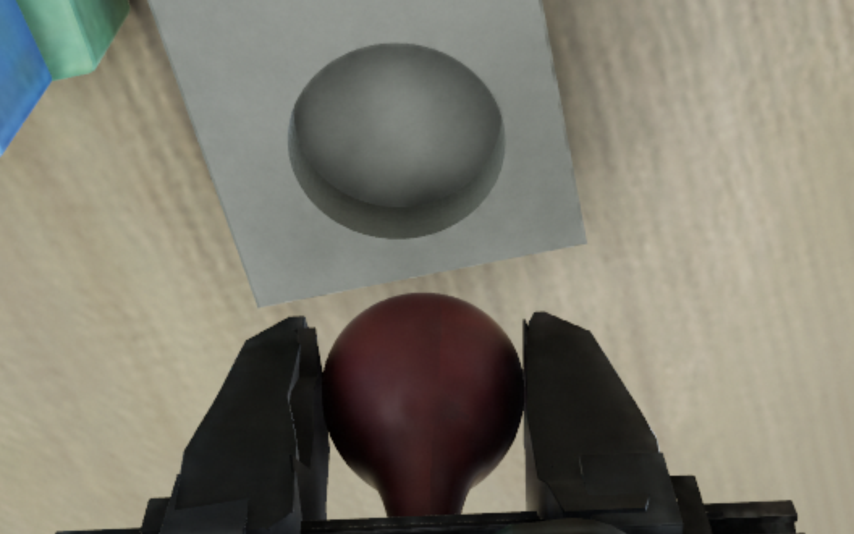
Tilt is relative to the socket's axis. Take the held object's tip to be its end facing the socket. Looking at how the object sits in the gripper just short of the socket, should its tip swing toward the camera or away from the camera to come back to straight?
Its tip should swing 7° away from the camera.
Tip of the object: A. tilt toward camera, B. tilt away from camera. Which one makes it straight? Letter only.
B
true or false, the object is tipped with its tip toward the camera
true
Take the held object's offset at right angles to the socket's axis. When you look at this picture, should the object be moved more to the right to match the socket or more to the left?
left
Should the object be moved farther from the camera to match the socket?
No
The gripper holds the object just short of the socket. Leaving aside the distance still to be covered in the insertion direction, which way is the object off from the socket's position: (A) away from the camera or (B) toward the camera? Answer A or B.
A
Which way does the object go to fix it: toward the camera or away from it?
Toward the camera, 26 mm.
